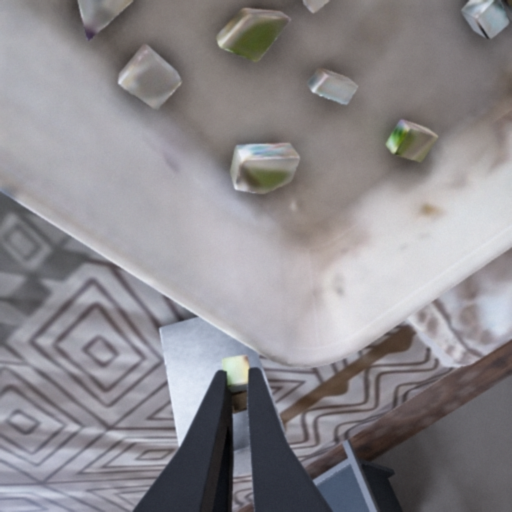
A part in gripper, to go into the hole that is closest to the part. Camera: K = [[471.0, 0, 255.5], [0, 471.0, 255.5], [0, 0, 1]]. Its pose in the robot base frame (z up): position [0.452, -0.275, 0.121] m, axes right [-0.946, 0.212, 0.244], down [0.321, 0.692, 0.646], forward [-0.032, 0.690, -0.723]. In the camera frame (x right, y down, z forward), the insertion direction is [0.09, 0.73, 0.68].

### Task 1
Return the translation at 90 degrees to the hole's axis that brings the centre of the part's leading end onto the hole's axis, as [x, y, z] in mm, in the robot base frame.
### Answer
[-0.3, 0.0, -2.8]

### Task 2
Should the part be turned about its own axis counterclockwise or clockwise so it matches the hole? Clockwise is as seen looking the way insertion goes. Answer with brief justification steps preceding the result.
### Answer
Across its leading end, its midline runs from (230, 379) to (250, 375)
Matched to the hole, that would run from (230, 380) to (250, 373)
So it's rolled about 8° clockwise
So: counterclockwise

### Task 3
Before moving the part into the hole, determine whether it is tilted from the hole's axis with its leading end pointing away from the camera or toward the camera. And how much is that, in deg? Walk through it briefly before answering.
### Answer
If it were straight, the part would be seen about 33° from end-on
It's seen about 10° from end-on
Its tail end leans 33 - 10 = 23° toward the camera, so its leading end points away from the camera
So: away, 23 deg

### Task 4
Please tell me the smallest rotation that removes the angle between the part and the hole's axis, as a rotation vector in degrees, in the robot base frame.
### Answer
[23, -3, -5]

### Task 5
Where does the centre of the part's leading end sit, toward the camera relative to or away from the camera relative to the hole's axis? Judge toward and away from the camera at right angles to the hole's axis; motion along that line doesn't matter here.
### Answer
toward

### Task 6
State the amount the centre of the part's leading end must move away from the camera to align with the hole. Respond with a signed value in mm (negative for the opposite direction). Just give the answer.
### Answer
2.8

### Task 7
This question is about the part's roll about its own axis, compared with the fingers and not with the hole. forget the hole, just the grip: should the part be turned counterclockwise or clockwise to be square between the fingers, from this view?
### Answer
clockwise

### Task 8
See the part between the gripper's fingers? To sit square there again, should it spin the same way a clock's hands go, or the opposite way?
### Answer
It should spin the same way as a clock's hands, by 7°.
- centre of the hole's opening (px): (244, 393)
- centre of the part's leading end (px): (240, 377)
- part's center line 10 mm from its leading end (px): (237, 371)
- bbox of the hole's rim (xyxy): [227, 376, 262, 411]
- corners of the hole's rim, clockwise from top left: (227, 384), (253, 376), (262, 402), (234, 411)
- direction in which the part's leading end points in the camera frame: [0.07, 0.39, 0.92]
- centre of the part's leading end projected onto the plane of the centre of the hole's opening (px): (245, 401)
